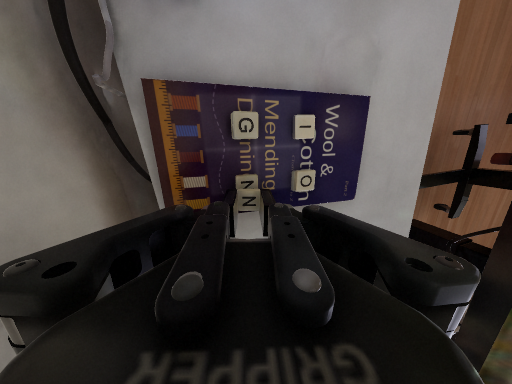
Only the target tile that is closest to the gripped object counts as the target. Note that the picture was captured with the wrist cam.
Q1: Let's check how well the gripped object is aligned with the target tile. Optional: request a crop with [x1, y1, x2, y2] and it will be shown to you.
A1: [190, 140, 290, 240]
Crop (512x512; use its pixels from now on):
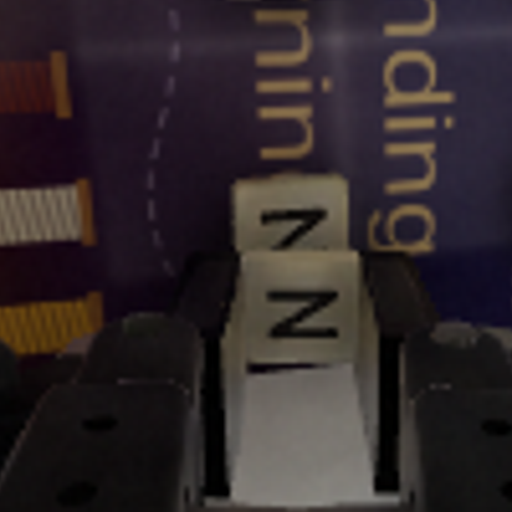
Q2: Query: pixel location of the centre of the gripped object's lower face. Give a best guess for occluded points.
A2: (302, 301)
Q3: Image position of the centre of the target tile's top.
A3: (294, 236)
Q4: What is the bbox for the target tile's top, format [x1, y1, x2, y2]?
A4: [233, 175, 351, 297]
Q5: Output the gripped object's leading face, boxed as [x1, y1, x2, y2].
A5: [242, 248, 362, 351]
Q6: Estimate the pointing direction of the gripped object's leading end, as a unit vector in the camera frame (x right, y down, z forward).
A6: [-0.05, -0.45, 0.89]
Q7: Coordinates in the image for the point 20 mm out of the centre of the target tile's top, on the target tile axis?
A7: (323, 268)
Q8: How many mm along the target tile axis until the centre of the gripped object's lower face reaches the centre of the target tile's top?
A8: Can't tell exactly from this far: about 0 to 14 mm. A closer look would settle it.
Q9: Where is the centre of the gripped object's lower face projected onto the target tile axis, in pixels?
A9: (301, 244)
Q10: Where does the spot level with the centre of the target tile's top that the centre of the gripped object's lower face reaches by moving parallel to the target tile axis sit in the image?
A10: (295, 292)
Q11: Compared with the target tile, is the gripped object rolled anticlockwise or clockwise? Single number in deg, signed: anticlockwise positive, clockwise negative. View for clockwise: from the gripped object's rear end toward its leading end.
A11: -1
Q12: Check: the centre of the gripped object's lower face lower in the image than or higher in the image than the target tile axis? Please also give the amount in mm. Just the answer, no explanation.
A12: Lower, 9.8 mm
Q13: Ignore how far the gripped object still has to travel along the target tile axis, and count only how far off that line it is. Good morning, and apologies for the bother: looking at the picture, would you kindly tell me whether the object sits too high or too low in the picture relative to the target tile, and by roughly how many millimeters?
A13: Too low, by 9.8 mm
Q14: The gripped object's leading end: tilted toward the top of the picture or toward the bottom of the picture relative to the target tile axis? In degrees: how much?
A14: Can't tell exactly from this view: somewhere between 35 deg up and 1 deg up. A closer look or another angle would help.
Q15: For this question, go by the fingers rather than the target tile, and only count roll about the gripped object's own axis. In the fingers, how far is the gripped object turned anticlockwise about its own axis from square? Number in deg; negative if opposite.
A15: 1
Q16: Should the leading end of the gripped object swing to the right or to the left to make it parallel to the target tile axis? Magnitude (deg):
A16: Hard to tell from this view: somewhere between 21 deg left and 13 deg right. A closer look or another angle would help.
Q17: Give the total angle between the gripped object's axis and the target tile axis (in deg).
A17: 16 deg
